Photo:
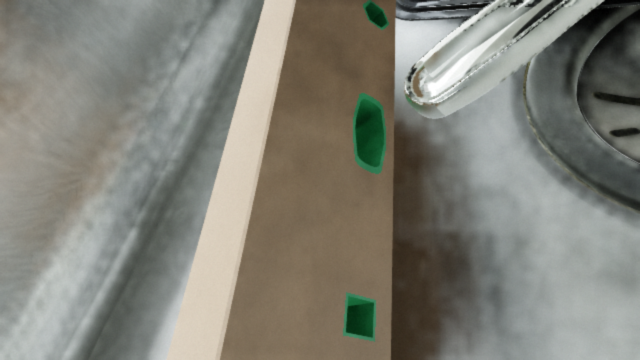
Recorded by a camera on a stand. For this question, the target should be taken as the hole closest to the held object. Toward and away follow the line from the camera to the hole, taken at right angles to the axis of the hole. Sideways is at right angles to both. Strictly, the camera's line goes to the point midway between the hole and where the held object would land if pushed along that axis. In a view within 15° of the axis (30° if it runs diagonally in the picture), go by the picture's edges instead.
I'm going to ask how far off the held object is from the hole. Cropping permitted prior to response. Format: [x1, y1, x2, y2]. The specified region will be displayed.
[300, 0, 520, 220]
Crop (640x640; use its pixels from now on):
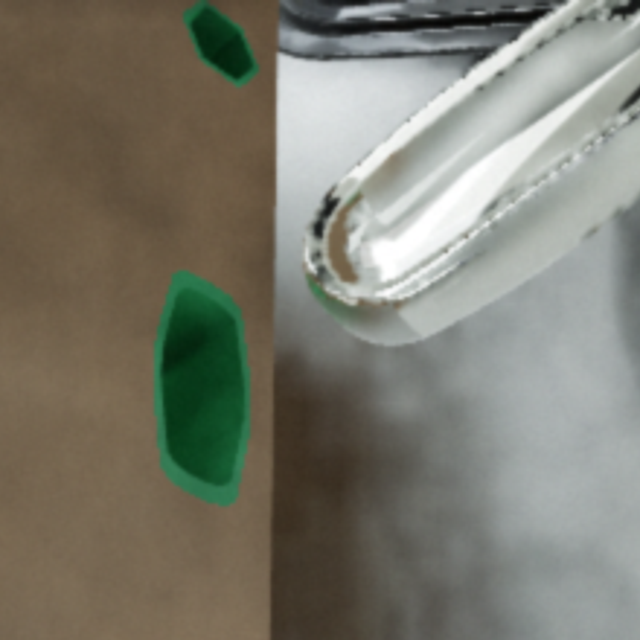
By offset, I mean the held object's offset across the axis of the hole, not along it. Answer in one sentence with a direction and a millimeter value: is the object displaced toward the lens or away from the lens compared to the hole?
It is displaced 4.5 mm away from the lens.
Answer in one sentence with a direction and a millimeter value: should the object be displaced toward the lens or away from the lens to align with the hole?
It should be displaced 4.5 mm toward the lens.
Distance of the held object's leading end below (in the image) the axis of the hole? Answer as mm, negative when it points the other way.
-0.5
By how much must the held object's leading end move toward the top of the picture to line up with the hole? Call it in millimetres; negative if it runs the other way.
-0.5
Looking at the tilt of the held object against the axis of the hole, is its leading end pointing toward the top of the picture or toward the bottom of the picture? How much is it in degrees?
2° down
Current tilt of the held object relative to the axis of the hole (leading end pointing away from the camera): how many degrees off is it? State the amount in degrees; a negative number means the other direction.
-17
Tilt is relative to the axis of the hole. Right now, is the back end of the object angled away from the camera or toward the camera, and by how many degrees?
Away from the camera, 17 degrees
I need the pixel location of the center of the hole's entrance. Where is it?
[203, 383]
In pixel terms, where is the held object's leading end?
[321, 298]
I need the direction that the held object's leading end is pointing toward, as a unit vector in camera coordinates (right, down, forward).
[-0.70, 0.49, 0.53]
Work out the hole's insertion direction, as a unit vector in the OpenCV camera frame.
[-0.56, 0.34, 0.76]
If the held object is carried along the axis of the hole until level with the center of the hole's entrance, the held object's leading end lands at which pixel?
[224, 363]
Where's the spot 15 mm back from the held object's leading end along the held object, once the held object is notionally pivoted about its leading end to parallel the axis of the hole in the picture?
[459, 206]
